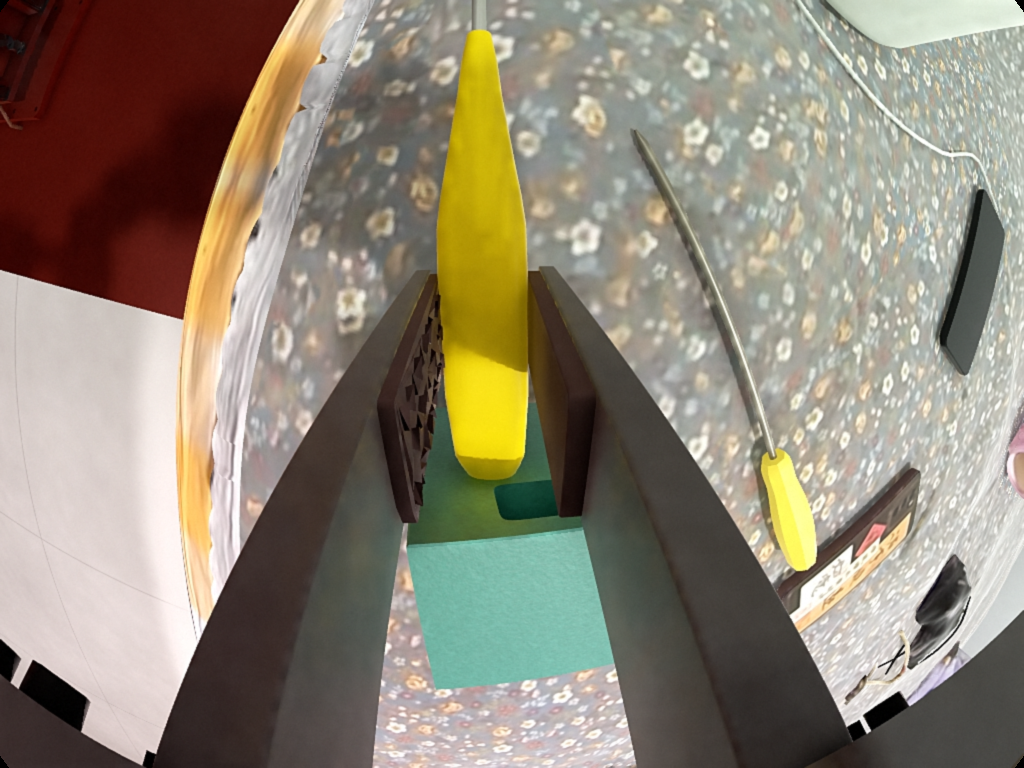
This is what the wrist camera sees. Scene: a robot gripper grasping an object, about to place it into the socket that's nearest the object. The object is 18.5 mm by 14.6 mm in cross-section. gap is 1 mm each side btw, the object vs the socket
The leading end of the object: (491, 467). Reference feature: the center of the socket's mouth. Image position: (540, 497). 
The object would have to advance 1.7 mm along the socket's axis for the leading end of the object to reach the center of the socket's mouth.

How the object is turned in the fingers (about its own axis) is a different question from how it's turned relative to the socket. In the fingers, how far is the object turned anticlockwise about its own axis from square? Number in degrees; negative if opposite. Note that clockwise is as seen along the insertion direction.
-5
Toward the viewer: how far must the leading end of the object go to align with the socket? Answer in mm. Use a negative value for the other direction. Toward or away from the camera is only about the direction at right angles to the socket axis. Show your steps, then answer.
Leading end at (491, 467), socket at (540, 497)
Gap along the axis ≈ 1.7 mm
Pushed straight in, it lands at (491, 473)
Its miss has a component of 25.3 px away from the viewer
Scale that way ≈ 1.96 px/mm
Offset = 25.3 / 1.96 = 12.9 mm
=> +12.9
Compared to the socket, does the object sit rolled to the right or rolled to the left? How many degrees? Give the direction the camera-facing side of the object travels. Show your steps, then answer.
Across its leading end, its midline runs from (464, 467) to (518, 467)
Matched to the socket, that would run from (464, 470) to (518, 464)
So it's rolled about 11° to the left
=> left, 11 deg
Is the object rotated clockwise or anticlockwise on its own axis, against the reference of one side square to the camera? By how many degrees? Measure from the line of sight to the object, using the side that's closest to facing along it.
clockwise, 5 deg
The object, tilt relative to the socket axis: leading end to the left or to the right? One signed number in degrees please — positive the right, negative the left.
0
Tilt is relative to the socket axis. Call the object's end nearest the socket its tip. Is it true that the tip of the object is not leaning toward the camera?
Yes
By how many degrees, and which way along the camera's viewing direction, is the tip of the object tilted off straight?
11° away from the camera
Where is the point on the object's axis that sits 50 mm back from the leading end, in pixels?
(484, 272)
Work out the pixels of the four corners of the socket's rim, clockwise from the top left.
(492, 485), (572, 477), (593, 510), (501, 521)
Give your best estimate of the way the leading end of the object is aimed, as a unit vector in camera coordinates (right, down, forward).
[0.01, 0.89, 0.45]
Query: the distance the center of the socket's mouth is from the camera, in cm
10.3 cm
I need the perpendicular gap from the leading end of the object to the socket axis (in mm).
17.4 mm
